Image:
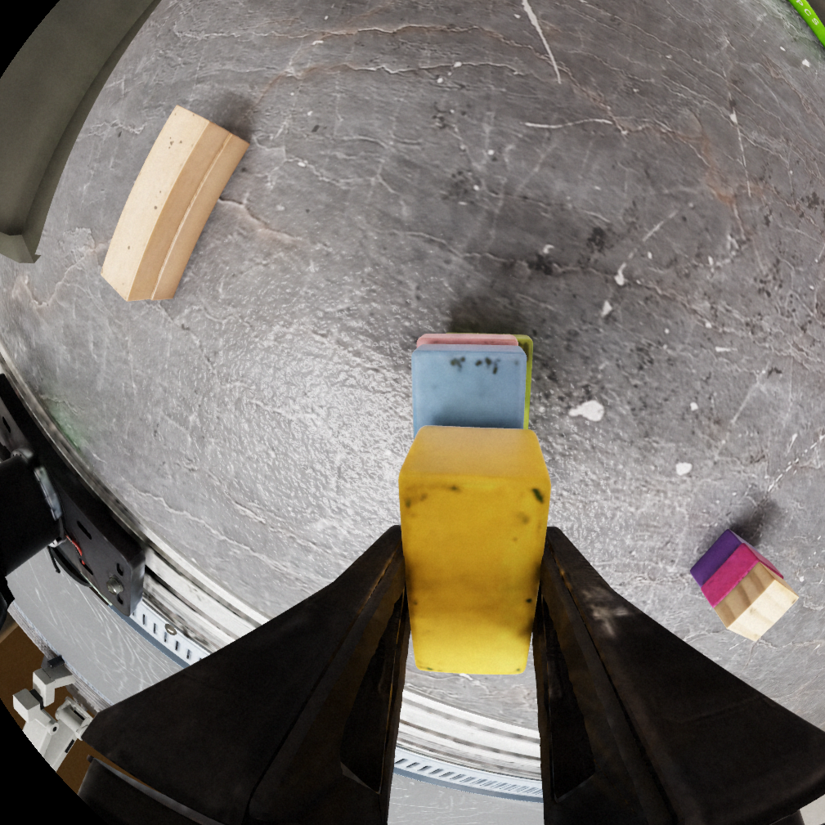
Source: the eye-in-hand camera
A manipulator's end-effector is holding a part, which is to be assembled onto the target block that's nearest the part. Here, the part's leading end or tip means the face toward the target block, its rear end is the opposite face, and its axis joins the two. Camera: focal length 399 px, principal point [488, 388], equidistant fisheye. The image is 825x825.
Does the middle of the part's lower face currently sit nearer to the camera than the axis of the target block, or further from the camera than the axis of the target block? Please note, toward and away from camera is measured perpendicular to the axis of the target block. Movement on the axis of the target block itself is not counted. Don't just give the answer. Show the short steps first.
Leading end at [474, 525], target block at [467, 466]
Gap along the axis ≈ 3.4 mm
Pushed straight on, it lands at [475, 519]
Its miss has a component of 52.2 px further from the camera
Scale that way ≈ 3.19 px/mm
Offset = 52.2 / 3.19 = 16.4 mm
So: further
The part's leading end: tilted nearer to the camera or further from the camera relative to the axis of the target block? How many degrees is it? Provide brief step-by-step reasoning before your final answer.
If it were straight, the part would be seen about 33° from end-on
It's seen about 33° from end-on
Its rear end leans 33 - 33 = 0°
So: 0°
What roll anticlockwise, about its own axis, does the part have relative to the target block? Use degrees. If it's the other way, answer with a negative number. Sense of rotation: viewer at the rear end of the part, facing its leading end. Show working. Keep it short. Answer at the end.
Across its leading end, its midline runs from [422, 523] to [526, 527]
Matched to the target block, that would run from [422, 523] to [526, 526]
So it's rolled about 1° clockwise
So: -1
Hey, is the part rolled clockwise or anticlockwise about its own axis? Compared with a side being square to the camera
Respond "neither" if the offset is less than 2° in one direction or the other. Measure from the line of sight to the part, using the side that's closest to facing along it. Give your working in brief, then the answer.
Across its leading end, its midline runs from [422, 523] to [526, 527]
Square to the camera, that would run from [422, 522] to [526, 527]
So it's rolled about 1° anticlockwise
So: neither
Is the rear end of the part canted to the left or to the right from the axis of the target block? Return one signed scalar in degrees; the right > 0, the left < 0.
0
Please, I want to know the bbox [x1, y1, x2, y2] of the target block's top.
[409, 350, 528, 558]
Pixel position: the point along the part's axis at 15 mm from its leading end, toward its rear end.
[473, 559]
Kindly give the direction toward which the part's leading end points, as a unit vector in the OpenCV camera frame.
[-0.01, -0.23, 0.97]
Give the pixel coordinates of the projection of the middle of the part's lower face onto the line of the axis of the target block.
[466, 472]
